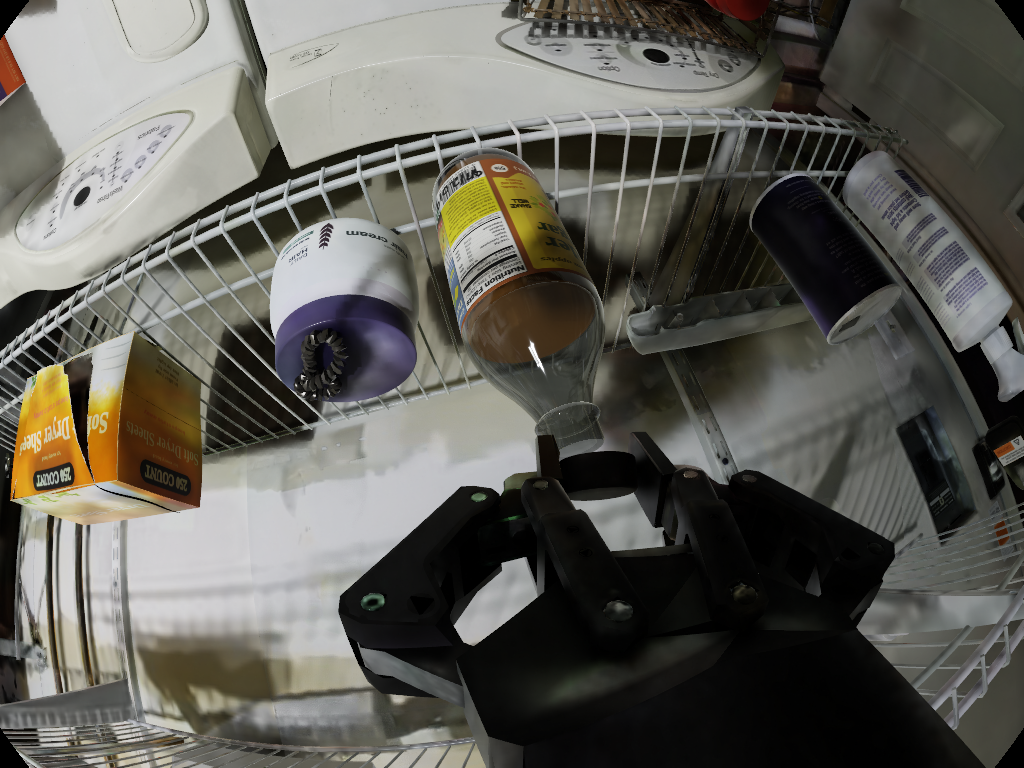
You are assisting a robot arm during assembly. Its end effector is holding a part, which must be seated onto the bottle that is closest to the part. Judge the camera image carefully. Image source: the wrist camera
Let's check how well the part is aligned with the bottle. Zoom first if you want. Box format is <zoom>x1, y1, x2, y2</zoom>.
<zoom>490, 360, 660, 530</zoom>
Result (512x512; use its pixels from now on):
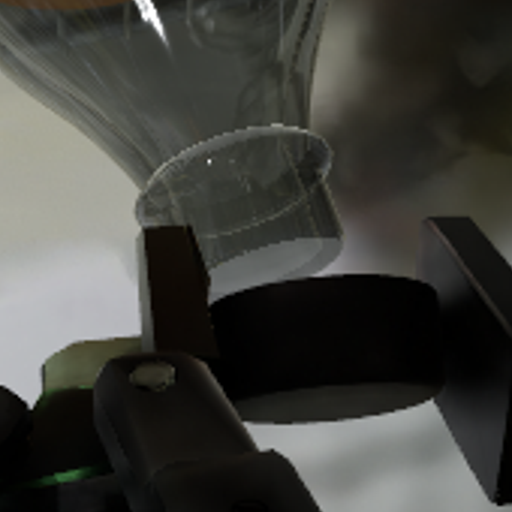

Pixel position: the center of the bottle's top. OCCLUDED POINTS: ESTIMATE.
[263, 274]

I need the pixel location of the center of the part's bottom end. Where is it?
[319, 306]

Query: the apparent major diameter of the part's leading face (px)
237 px

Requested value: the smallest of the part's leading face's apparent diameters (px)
58 px

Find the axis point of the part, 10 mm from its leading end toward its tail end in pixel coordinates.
[325, 383]

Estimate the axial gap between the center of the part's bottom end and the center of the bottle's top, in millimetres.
10 mm

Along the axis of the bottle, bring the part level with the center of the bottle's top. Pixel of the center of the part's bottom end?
[296, 237]

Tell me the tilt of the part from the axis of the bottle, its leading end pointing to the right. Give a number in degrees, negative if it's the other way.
13.2

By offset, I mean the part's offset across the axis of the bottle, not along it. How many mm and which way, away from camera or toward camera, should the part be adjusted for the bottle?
11 mm away from the camera.

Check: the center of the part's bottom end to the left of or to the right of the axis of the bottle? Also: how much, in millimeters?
Right, 6 mm

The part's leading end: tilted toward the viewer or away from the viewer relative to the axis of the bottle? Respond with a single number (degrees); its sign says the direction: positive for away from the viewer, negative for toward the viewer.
-0.6
